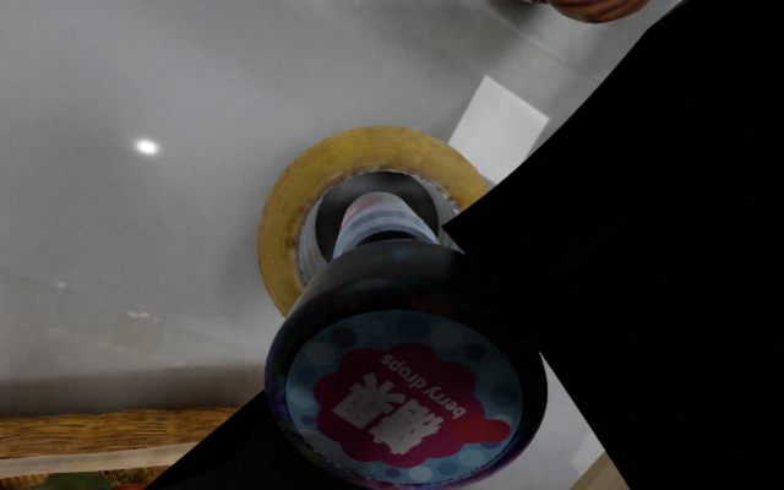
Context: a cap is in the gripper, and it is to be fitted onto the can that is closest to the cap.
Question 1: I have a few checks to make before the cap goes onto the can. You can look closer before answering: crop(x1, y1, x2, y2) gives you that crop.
crop(270, 150, 610, 490)
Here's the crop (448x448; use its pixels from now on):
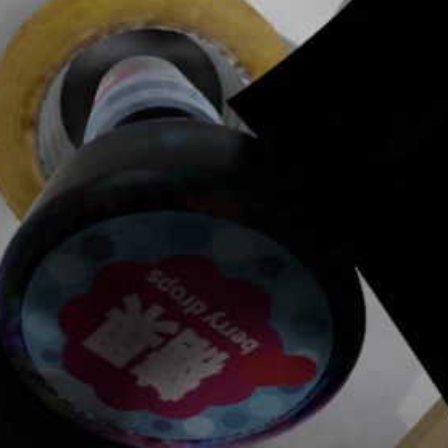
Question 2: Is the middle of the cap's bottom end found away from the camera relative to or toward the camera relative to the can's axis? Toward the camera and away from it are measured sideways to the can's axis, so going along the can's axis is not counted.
Toward
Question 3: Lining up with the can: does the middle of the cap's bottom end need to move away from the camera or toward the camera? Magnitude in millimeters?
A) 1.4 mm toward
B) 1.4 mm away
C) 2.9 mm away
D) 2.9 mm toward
C
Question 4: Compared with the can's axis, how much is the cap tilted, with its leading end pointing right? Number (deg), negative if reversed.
10
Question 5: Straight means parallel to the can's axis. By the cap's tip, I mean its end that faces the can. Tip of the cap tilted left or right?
Right
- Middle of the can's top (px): (160, 169)
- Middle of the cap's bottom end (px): (177, 252)
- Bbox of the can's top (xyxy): [86, 98, 232, 233]
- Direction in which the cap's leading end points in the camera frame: [0.07, -0.37, 0.93]
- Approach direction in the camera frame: [-0.10, -0.30, 0.95]
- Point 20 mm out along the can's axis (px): (169, 206)
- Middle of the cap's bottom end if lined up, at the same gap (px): (183, 265)
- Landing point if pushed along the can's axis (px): (155, 160)
